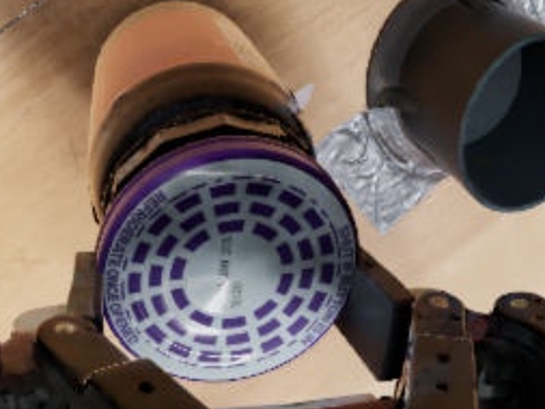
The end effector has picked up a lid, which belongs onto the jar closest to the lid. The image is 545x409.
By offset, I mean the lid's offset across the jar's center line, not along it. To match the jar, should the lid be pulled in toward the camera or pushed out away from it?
Pulled in
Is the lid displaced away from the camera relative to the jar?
Yes
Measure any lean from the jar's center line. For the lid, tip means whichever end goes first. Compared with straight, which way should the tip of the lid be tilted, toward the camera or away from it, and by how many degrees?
Toward the camera, 5°
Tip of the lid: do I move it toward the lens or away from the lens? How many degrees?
Toward the lens, 5°
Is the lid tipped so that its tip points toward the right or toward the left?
Its tip points toward the left.
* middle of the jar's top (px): x=219, y=233
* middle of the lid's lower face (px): x=226, y=261
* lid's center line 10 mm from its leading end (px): x=234, y=281
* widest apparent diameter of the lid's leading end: 262 px
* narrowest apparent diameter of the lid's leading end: 223 px
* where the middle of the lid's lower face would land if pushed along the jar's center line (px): x=222, y=246
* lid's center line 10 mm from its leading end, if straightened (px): x=233, y=284
